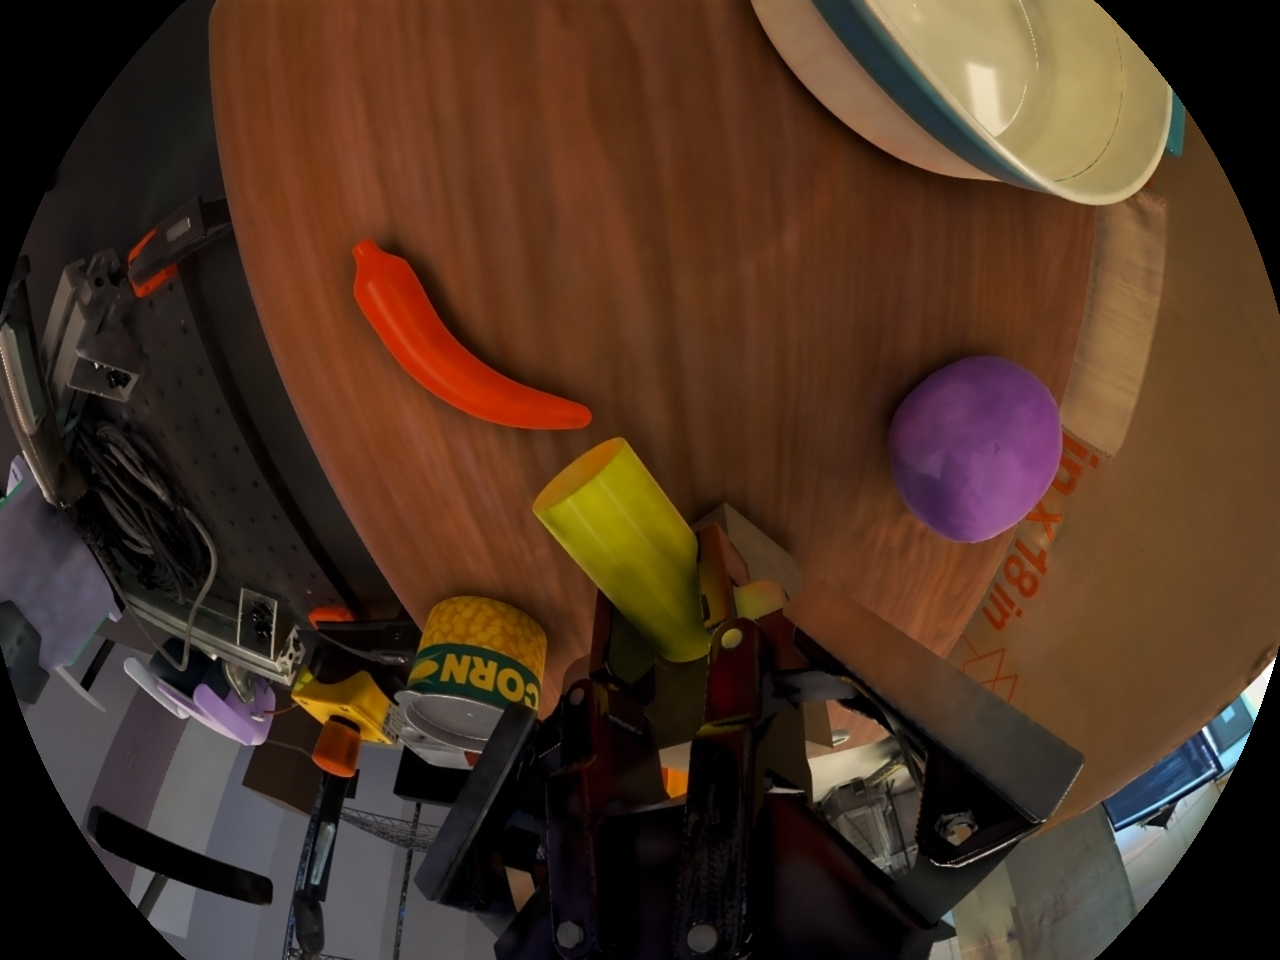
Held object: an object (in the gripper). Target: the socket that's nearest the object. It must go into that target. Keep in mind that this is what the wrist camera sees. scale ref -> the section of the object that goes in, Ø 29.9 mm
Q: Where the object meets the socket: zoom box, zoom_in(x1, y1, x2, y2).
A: zoom_in(470, 310, 890, 730)
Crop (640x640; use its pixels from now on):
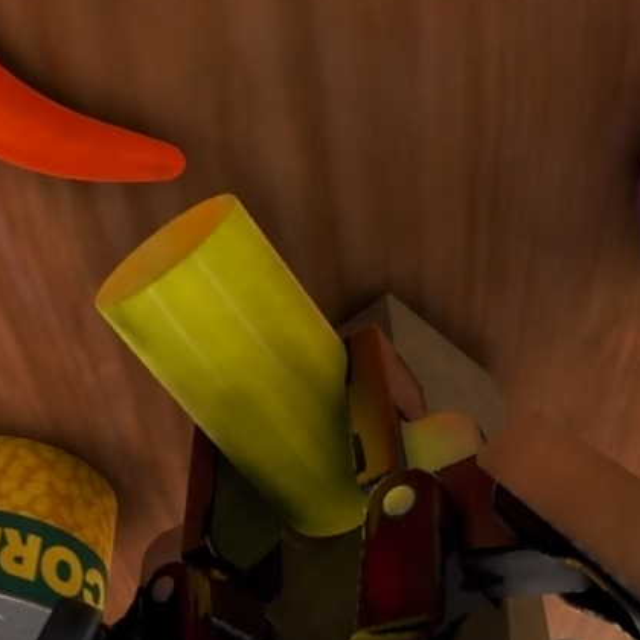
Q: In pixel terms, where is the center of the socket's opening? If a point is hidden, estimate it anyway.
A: (325, 483)
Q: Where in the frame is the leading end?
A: (348, 477)
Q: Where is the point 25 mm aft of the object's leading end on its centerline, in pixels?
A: (278, 393)
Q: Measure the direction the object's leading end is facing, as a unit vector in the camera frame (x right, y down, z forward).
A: [0.57, 0.76, 0.31]
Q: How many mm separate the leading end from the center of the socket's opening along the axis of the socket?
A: 5.4 mm
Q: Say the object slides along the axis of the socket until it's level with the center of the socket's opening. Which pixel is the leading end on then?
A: (365, 486)
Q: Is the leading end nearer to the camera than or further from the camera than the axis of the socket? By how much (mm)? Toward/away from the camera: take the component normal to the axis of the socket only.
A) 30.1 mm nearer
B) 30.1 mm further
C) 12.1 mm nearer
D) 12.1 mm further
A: C
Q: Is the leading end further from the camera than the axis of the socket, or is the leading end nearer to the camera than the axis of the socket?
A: Nearer
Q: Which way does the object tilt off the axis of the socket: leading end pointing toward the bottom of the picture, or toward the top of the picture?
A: Down
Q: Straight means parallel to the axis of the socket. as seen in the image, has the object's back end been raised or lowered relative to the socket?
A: it's been raised.
